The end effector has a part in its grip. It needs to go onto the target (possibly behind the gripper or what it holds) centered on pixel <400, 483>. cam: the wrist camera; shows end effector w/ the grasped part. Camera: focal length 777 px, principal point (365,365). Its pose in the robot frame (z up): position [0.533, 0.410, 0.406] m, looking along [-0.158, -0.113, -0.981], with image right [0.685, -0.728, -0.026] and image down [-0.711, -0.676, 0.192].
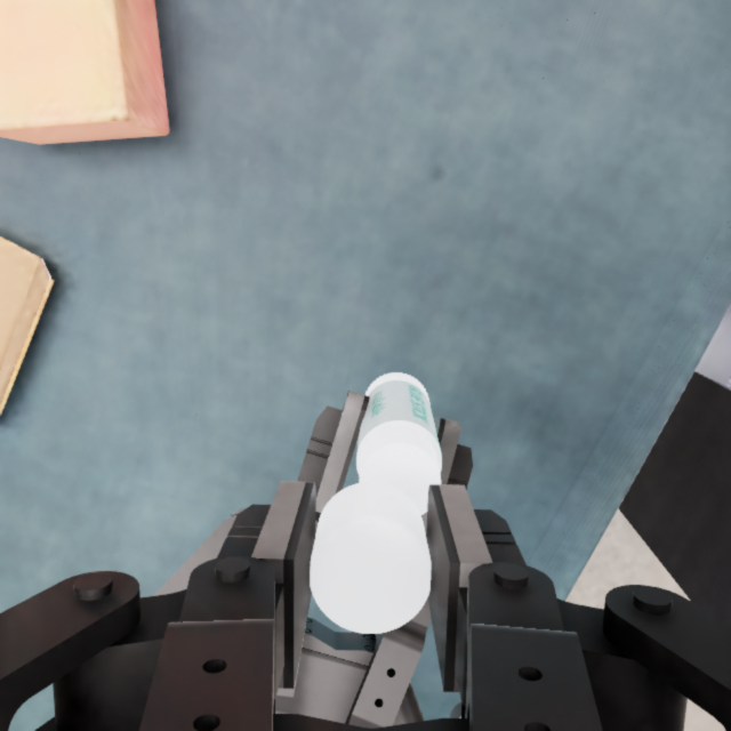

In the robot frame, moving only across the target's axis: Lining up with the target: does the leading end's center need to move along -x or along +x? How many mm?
+x, 7.3 mm
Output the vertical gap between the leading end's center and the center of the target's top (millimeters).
22.7 mm
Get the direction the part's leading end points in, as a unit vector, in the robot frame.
[-0.06, -0.03, -1.00]
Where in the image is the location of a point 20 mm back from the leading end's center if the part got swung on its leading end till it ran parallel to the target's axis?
(368,575)
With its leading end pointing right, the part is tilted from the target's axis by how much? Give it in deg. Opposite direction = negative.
-1
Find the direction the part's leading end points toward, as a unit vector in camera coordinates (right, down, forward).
[0.01, -0.13, 0.99]
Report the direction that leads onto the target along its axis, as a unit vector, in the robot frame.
[0.00, 0.00, -1.00]
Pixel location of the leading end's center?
(370,533)
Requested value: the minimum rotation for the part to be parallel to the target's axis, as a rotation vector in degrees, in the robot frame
[2, -4, 0]
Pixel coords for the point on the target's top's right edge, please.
(441,483)
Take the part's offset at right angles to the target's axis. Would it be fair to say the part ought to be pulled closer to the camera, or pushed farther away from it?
pulled
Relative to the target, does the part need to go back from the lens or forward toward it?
Forward toward the lens, 3.6 mm.
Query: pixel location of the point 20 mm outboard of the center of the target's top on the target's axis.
(401,513)
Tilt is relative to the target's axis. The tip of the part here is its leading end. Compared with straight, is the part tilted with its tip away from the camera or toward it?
It's tilted with its tip away from the camera.
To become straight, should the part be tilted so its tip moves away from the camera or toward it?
It should be tilted so its tip moves toward the camera.
